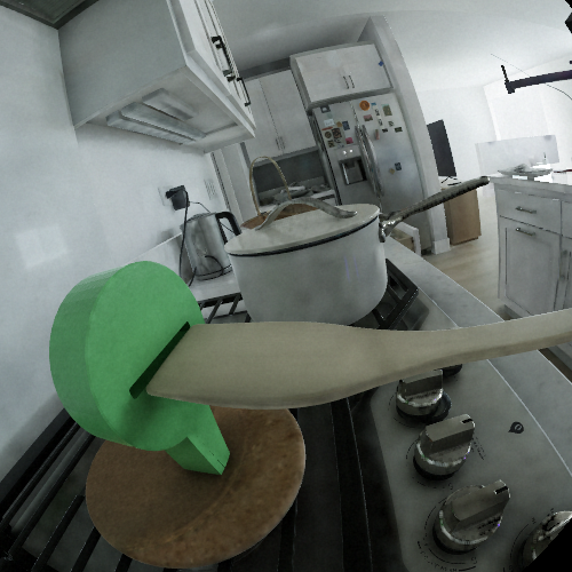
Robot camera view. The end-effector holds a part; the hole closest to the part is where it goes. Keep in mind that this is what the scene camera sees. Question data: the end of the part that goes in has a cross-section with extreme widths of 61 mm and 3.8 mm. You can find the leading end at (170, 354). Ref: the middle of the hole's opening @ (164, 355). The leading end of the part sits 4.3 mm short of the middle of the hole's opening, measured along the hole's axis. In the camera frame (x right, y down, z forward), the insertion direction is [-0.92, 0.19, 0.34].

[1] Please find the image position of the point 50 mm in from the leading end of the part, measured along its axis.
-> (267, 359)

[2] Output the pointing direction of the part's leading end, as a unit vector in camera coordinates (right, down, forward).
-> [-0.97, 0.06, 0.26]

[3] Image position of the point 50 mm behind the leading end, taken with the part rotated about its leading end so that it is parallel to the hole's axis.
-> (263, 348)

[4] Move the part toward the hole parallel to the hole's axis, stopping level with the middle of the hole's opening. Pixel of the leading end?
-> (163, 354)

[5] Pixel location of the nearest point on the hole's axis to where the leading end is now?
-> (170, 355)

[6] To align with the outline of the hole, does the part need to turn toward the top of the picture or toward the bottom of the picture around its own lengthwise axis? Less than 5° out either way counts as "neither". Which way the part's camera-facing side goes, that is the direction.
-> neither

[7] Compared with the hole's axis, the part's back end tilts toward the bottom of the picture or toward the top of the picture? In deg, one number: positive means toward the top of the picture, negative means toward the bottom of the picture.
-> -6.2

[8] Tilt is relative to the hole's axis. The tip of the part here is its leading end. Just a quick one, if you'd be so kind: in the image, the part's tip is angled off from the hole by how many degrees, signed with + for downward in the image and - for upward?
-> -6.2°

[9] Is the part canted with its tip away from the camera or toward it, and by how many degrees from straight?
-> Tip toward the camera, 7.5°

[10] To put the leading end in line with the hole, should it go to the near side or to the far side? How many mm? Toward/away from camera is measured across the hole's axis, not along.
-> far side, 0.3 mm

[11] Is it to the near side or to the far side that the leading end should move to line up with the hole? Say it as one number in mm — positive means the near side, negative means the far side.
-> -0.3
